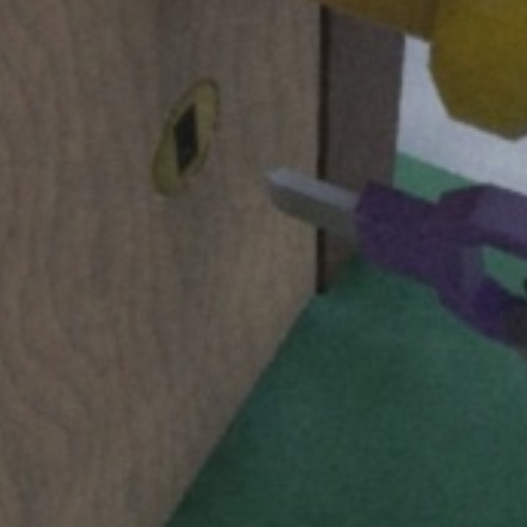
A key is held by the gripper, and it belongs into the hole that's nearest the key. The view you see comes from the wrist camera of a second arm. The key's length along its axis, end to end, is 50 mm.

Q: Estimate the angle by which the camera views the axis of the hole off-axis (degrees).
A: 68°
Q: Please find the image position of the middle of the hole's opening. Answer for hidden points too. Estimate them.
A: (186, 140)
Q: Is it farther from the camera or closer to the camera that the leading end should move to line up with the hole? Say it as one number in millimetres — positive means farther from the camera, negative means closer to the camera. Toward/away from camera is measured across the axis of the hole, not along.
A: 10
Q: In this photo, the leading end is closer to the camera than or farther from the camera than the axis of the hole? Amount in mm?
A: closer, 10 mm
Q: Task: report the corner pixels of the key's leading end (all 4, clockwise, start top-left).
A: (266, 163), (276, 192), (269, 206), (258, 177)
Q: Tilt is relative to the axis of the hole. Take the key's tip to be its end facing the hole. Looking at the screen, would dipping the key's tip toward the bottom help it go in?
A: No
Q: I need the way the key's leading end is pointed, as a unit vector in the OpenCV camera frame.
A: [-0.88, -0.33, 0.35]
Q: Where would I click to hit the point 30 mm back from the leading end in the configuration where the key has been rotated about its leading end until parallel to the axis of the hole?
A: (465, 268)
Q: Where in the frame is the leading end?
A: (267, 185)
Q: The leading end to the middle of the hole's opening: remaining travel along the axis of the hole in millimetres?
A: 18 mm
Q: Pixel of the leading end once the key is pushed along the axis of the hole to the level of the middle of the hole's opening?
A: (158, 138)
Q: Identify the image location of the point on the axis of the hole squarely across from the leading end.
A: (291, 184)
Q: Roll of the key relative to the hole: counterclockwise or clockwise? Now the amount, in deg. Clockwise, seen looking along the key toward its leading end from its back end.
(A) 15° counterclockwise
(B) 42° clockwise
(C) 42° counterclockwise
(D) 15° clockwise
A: A
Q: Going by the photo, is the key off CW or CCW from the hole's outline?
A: It's off 15° CCW.
